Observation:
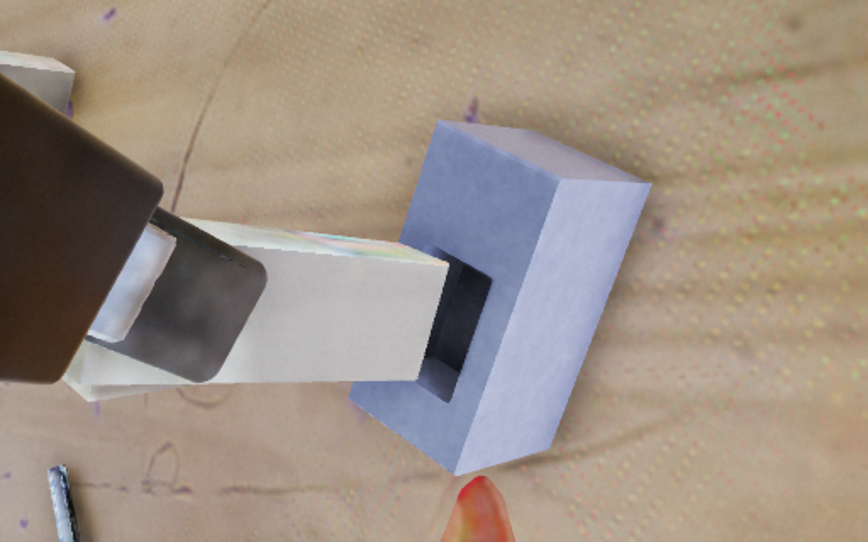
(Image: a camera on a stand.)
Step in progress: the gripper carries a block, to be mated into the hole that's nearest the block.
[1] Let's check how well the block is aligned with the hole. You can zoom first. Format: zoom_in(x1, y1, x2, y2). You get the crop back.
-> zoom_in(170, 182, 530, 542)
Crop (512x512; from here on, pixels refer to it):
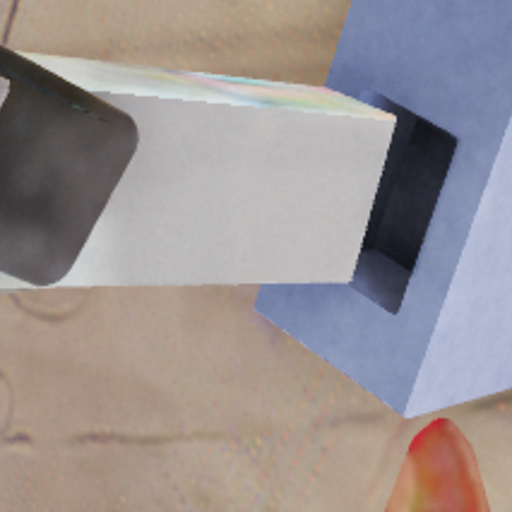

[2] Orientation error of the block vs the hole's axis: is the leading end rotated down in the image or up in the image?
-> Down

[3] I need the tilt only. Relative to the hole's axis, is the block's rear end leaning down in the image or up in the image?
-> Up

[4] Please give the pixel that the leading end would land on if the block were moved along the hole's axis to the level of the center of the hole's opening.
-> (368, 181)

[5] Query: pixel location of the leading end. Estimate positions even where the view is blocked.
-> (339, 183)

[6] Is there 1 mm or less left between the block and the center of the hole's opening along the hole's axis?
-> No

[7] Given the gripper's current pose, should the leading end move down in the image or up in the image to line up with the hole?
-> Down

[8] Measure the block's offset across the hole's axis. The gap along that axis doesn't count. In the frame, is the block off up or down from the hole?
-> up

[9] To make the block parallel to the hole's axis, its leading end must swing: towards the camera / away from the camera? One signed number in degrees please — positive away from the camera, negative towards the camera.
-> +2

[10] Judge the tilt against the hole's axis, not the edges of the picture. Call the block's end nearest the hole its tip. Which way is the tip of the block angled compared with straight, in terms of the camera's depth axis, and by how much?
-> Toward the camera, 2°

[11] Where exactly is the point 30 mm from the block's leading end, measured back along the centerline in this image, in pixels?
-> (181, 173)

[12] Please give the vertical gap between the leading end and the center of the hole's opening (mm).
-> 6.7 mm

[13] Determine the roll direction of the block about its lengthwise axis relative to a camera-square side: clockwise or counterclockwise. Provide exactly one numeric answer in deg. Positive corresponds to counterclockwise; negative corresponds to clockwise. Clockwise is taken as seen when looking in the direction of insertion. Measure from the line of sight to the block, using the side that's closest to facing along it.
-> -16

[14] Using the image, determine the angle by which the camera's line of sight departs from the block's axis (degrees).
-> 43°

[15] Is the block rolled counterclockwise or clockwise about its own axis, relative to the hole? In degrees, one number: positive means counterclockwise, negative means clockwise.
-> +7

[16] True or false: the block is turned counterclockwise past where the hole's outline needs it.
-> True

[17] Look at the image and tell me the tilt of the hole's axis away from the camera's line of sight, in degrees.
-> 39°

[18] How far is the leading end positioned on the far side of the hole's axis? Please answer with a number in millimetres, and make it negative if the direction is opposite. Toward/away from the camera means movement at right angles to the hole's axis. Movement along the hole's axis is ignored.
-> +1.8

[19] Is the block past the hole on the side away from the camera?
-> Yes

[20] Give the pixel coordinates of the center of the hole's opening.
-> (380, 200)

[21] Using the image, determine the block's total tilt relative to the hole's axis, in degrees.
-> 7°
